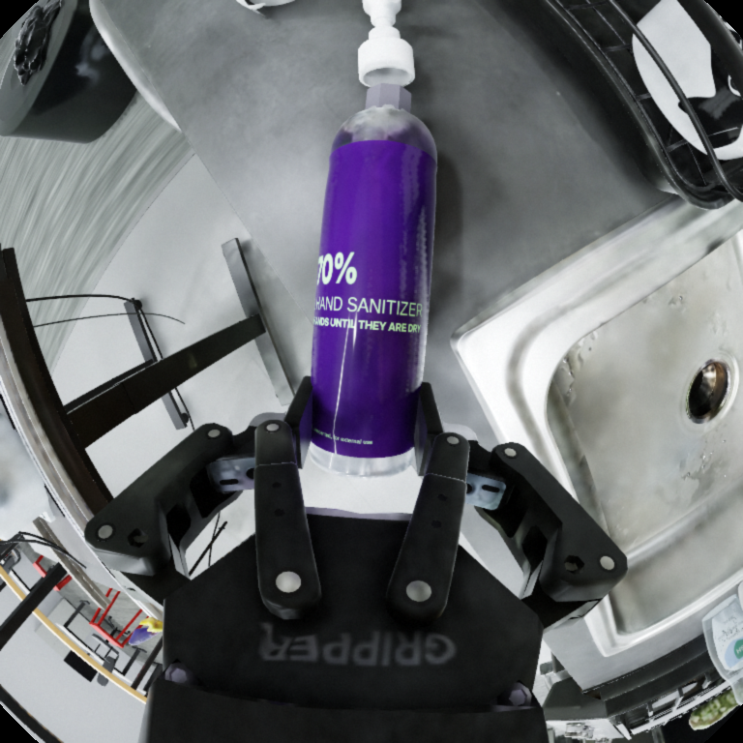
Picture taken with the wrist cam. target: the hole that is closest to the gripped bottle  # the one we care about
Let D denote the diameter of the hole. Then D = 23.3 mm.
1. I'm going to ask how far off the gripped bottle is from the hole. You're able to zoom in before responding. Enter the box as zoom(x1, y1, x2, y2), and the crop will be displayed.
zoom(280, 10, 530, 260)
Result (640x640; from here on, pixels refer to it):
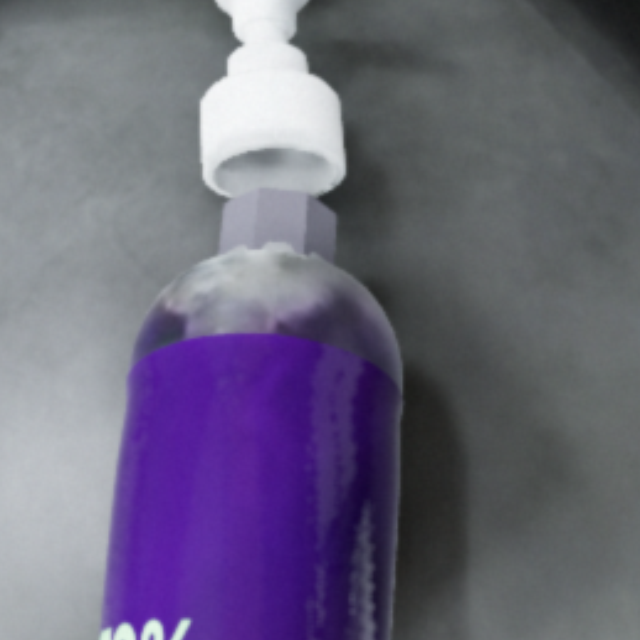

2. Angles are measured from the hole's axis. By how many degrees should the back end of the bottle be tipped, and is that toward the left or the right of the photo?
5.7°, toward the right.

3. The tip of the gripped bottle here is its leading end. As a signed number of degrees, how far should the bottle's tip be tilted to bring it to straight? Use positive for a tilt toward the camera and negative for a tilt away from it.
+11.4°

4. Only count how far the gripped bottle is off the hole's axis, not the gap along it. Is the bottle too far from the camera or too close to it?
Too close to the camera, by 1.8 mm.

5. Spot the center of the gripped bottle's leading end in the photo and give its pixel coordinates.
(278, 220)

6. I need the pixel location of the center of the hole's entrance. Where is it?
(274, 175)

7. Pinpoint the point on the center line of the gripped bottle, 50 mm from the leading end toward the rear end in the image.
(261, 447)

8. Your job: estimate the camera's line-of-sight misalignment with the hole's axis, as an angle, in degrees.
61.5°

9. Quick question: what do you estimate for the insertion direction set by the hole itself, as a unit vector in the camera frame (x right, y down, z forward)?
[-0.04, -0.94, -0.34]

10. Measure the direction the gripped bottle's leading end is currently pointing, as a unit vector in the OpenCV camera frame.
[0.07, -0.98, -0.16]

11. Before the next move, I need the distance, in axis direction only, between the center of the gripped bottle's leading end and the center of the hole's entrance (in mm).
11.5 mm

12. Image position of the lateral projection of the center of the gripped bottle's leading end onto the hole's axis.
(277, 224)

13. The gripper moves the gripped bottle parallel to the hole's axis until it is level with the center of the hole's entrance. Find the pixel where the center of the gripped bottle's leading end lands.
(275, 171)
